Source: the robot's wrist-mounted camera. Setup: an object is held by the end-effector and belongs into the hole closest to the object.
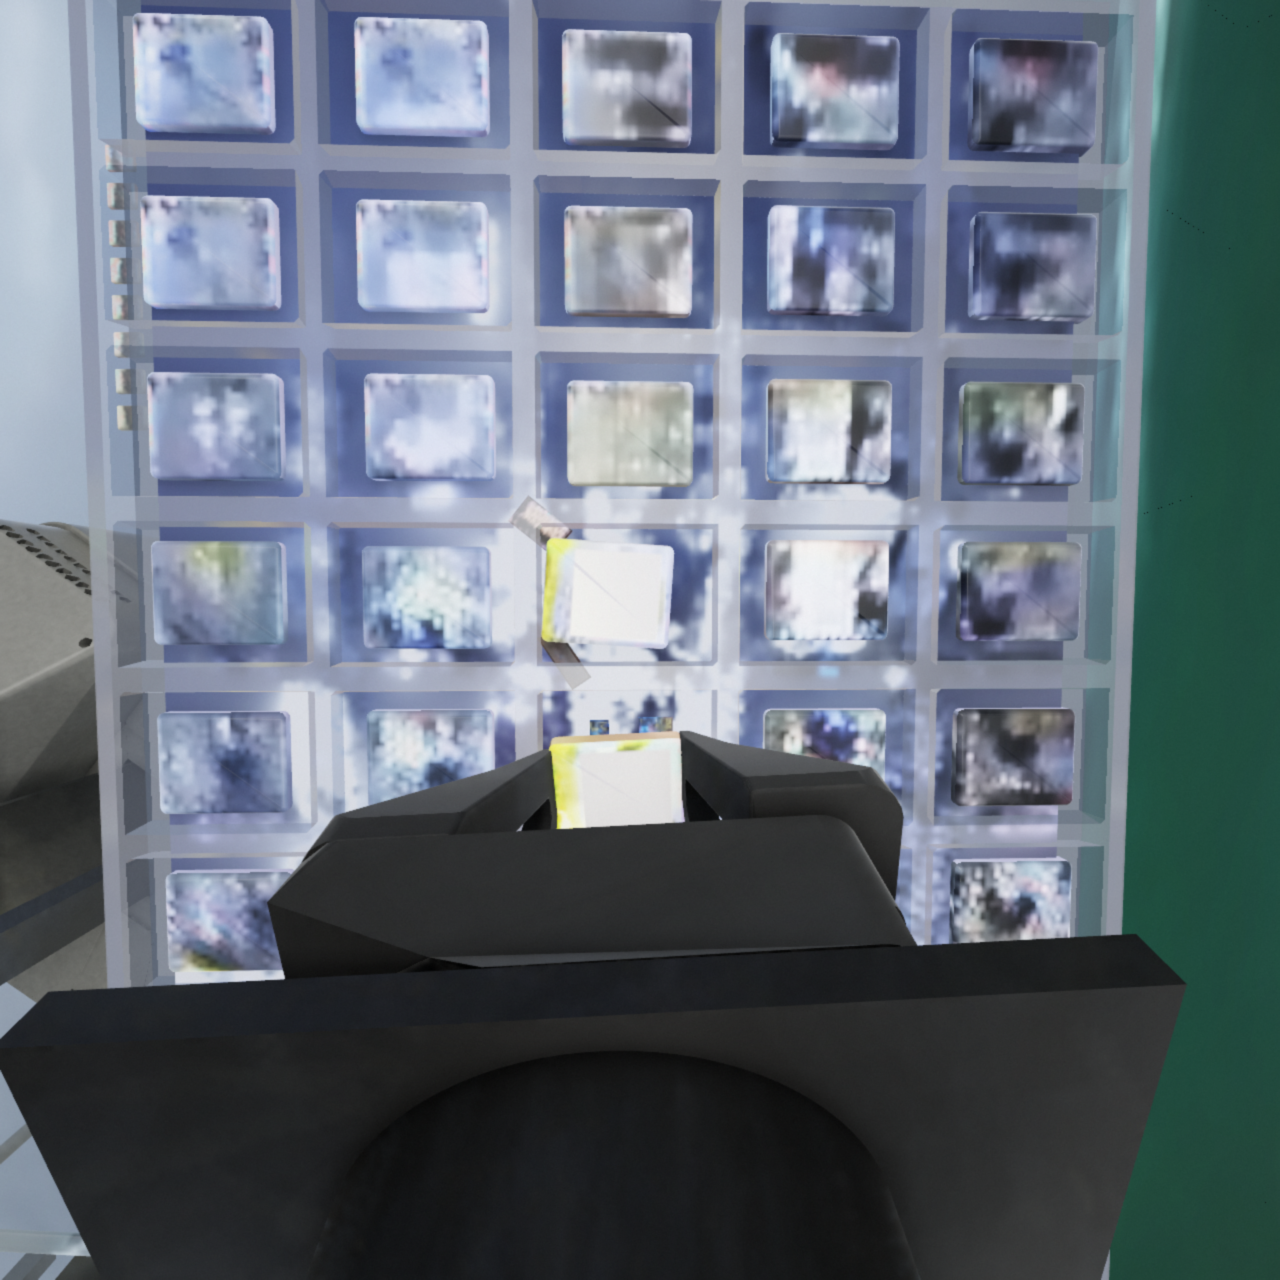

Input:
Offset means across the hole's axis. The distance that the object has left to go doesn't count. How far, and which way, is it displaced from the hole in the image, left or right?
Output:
2.4 mm left
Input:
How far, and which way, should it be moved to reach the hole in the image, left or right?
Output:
2.4 mm right
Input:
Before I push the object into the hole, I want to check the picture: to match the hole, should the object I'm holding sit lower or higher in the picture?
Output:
higher
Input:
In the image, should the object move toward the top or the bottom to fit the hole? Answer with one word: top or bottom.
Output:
top
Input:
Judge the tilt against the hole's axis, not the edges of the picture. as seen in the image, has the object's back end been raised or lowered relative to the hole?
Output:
it's been lowered.
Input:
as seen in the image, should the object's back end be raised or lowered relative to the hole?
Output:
it should be raised.
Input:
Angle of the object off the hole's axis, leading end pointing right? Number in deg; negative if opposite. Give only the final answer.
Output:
0
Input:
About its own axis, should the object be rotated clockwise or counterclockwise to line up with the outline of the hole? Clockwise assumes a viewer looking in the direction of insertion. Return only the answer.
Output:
Clockwise
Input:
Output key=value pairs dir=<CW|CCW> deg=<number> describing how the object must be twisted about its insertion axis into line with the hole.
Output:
dir=CW deg=3
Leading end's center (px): (618,779)
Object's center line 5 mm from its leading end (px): (618,790)
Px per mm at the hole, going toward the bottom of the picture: 3.8
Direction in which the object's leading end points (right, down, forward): [-0.03, -0.32, 0.95]
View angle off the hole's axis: 13°
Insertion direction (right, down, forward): [-0.03, -0.05, 1.00]
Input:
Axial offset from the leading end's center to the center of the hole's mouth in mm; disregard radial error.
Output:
Hard to tell when looking along the axis: probably 0 to 18 mm. A side view would settle it.
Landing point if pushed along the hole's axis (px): (618,775)
